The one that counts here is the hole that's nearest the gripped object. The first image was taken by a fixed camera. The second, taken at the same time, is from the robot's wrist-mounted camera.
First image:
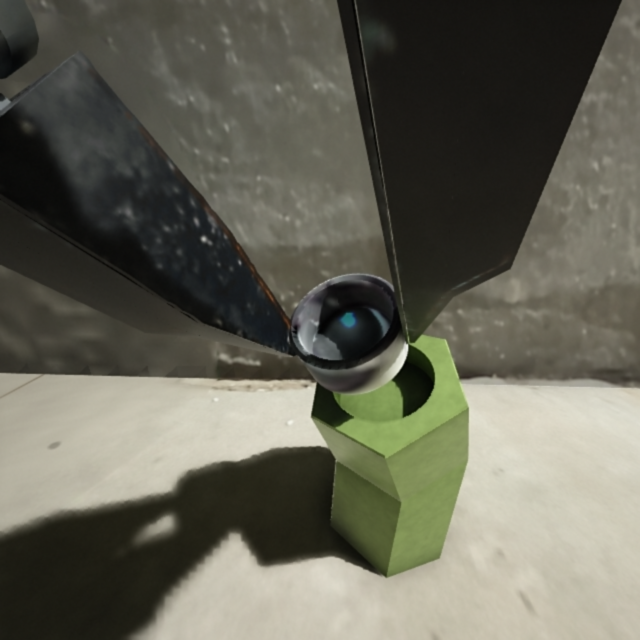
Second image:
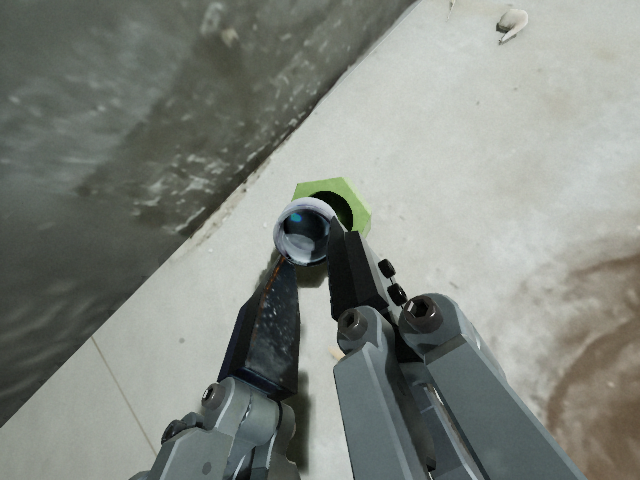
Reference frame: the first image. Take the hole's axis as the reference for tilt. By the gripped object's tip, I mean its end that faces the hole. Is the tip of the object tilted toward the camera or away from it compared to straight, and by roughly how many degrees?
Away from the camera, 13°
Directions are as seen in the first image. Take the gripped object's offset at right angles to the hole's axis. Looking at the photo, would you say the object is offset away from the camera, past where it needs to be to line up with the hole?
Yes
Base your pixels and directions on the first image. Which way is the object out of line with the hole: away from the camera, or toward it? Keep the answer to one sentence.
It is out of line away from the camera.
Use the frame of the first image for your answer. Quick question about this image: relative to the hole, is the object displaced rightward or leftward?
It's displaced leftward.
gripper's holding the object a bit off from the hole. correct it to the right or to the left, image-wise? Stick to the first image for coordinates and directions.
to the right
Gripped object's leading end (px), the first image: (355, 347)
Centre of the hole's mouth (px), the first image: (380, 375)
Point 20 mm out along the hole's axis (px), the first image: (366, 326)
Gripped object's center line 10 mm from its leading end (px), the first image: (346, 327)
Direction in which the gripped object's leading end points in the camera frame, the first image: [0.33, 0.59, 0.73]
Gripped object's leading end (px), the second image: (309, 225)
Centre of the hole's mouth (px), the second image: (324, 219)
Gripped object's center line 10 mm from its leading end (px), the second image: (306, 233)
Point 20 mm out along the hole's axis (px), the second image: (315, 227)
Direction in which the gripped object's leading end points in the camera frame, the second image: [0.07, -0.43, 0.90]
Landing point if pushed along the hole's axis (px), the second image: (314, 222)
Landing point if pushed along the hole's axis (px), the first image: (363, 371)
